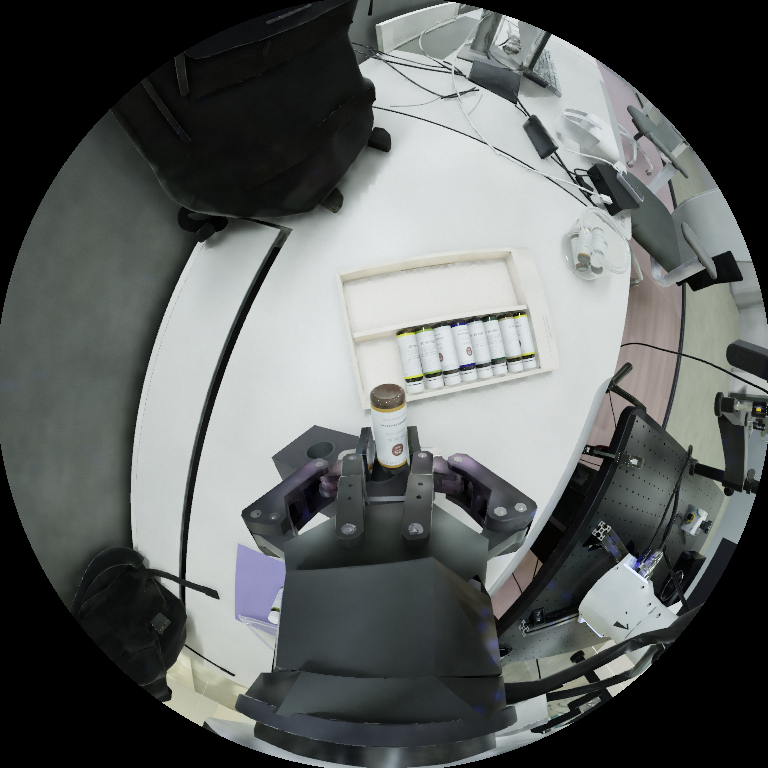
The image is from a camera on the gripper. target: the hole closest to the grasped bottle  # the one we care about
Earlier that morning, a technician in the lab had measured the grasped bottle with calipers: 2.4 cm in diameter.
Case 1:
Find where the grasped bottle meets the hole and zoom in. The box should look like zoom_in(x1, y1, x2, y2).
zoom_in(330, 350, 480, 500)
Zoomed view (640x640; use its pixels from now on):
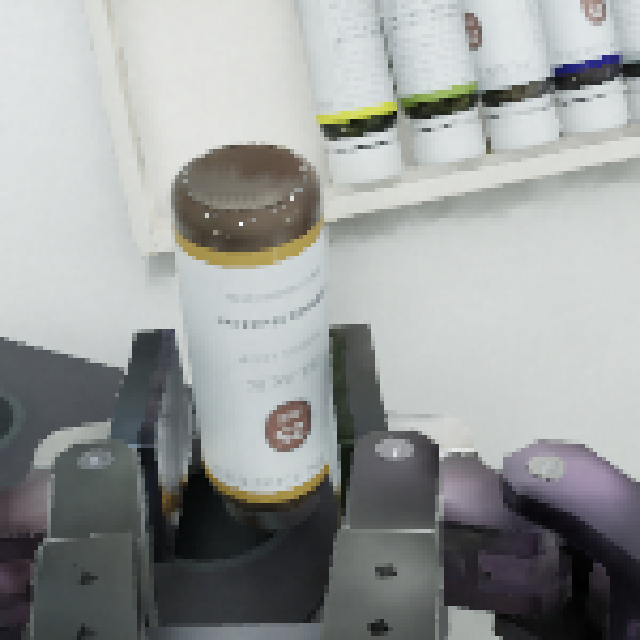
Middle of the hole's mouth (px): (217, 511)
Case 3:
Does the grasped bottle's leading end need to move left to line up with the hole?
Yes
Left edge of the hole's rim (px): (147, 525)
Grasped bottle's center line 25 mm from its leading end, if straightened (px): (251, 389)
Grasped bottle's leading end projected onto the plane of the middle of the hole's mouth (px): (273, 503)
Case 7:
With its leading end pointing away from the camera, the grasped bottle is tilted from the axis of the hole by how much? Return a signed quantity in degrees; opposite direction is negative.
8
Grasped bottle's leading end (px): (271, 494)
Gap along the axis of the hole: 2.2 mm
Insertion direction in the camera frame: [0.16, 0.91, 0.39]
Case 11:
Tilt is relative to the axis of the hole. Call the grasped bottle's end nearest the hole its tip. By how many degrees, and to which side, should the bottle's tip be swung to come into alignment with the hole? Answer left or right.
4 degrees, right
